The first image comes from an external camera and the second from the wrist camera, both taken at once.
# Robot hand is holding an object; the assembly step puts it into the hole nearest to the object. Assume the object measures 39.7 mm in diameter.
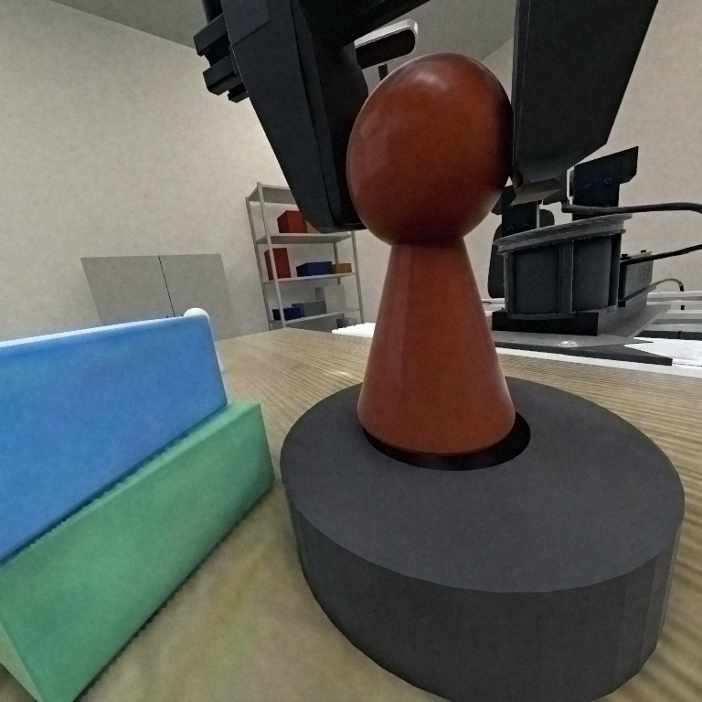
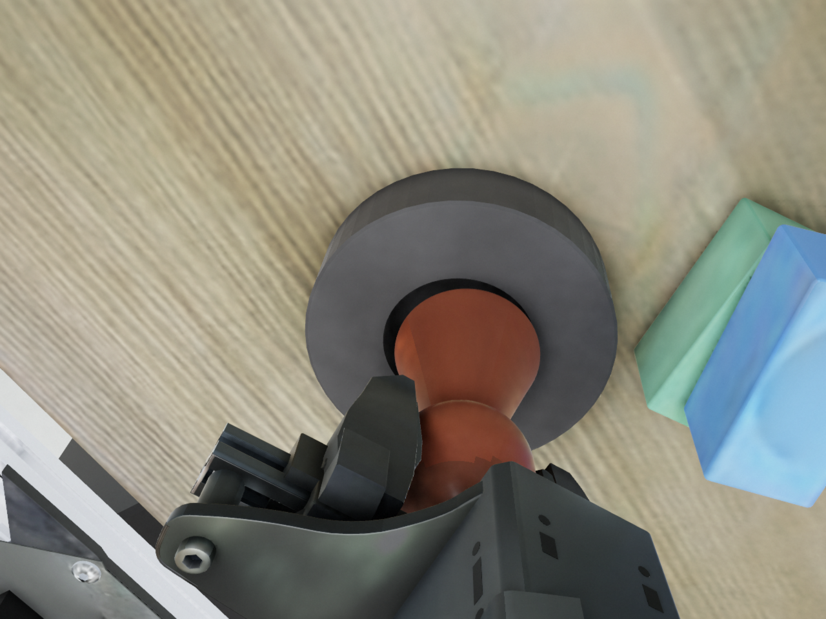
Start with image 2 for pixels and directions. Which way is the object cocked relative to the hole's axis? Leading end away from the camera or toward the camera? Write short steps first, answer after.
Leading end at (467, 352)
50 mm back along its center line: (461, 457)
If it were straight, that would be at (460, 476)
The difference has a component of 18.2 px toward the camera
At about 3.41 px/mm, that's 18.2 / 3.41 = 5.3 mm
Its back end leans asin(5.3 / 50) = 6° that way, so its leading end points away from the camera
Answer: Away
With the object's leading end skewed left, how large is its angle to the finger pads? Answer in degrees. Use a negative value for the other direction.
0
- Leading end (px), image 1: (430, 408)
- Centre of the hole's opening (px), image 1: (439, 420)
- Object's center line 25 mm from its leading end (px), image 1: (428, 318)
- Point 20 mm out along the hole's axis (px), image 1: (435, 350)
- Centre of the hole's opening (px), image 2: (458, 345)
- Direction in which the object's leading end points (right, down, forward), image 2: [0.08, -0.42, 0.90]
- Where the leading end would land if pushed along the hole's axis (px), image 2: (467, 344)
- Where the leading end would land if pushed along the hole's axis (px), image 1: (431, 421)
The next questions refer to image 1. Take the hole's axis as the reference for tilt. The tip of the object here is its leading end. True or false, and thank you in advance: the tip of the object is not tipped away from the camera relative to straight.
False
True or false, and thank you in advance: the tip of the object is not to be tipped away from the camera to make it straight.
True
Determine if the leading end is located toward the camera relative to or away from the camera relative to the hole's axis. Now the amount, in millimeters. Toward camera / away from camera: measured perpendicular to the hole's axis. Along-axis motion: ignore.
1.1 mm toward
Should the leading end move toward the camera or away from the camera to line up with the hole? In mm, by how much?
1.1 mm away
